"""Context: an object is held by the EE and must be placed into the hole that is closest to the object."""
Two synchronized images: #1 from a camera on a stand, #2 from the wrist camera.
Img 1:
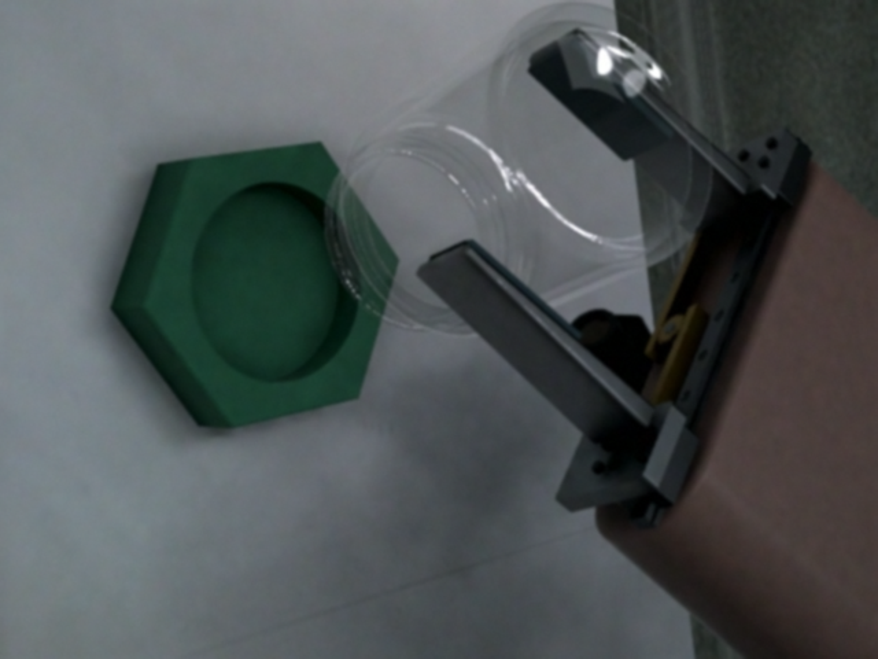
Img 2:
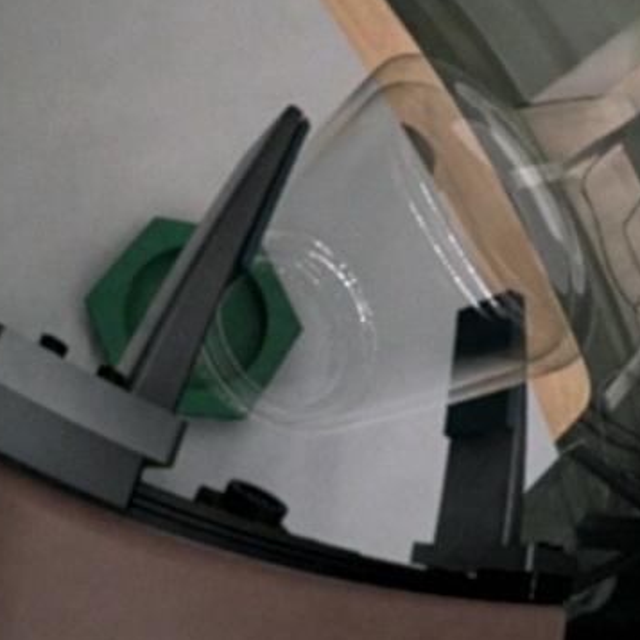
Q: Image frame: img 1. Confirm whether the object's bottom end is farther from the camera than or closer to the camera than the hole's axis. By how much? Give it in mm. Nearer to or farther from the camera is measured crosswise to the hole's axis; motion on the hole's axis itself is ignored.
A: farther, 22.9 mm

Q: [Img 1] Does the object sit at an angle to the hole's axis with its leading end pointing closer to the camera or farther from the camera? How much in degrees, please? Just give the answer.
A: farther, 2°

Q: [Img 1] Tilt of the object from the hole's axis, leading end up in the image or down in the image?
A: down
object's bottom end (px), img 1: [408, 239]
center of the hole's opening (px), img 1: [278, 282]
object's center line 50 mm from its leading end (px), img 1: [499, 188]
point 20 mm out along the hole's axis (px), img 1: [312, 280]
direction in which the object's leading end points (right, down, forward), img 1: [-0.54, 0.25, 0.80]
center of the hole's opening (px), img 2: [197, 314]
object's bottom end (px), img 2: [266, 338]
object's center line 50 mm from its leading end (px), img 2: [358, 284]
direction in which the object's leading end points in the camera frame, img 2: [-0.59, 0.35, 0.73]
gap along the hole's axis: 40.6 mm
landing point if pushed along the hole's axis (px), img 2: [238, 356]
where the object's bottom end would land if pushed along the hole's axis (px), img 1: [334, 245]

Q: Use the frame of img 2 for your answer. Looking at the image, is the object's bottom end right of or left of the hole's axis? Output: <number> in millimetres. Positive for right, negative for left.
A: 19.0

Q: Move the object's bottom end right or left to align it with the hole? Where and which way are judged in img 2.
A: left
